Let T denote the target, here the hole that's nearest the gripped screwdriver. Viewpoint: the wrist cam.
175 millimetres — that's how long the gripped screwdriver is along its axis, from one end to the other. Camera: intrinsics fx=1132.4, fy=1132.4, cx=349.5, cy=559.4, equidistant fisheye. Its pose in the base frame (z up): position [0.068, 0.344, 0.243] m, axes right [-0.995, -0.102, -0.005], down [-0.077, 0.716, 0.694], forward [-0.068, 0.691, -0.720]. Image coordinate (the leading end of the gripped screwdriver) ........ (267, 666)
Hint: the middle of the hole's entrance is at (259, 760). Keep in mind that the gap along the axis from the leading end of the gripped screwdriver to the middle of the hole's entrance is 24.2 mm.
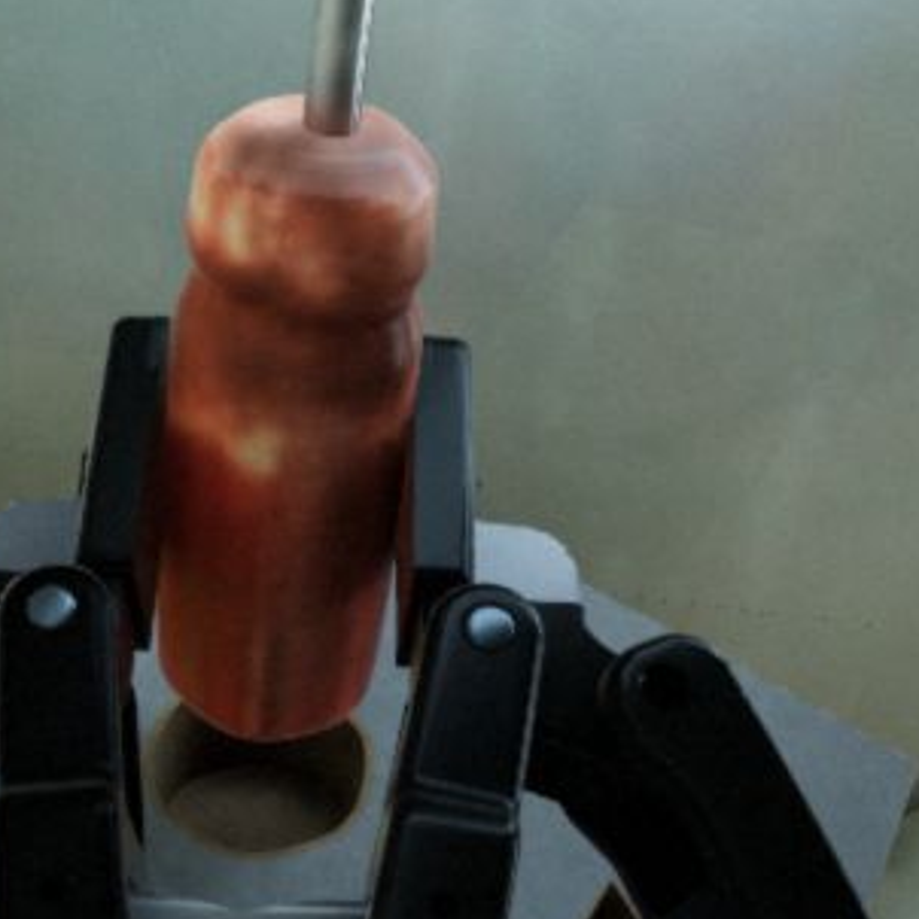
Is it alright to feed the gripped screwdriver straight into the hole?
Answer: Yes. It's lined up and straight, so slide it straight in.
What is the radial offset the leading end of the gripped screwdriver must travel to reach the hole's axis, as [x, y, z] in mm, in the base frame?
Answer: [0.2, 0.0, 0.4]
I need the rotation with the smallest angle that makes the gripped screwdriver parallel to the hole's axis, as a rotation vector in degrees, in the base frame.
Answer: [1, 0, 1]
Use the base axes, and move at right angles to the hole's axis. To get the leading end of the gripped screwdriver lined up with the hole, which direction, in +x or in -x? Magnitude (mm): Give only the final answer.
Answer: 0 mm
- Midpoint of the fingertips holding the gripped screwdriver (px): (290, 367)
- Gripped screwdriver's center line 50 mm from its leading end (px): (292, 406)
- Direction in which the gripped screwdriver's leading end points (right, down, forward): [-0.11, 0.70, 0.70]
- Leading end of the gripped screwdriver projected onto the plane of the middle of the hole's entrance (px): (260, 759)
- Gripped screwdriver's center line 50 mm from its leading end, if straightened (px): (288, 401)
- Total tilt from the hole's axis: 1°
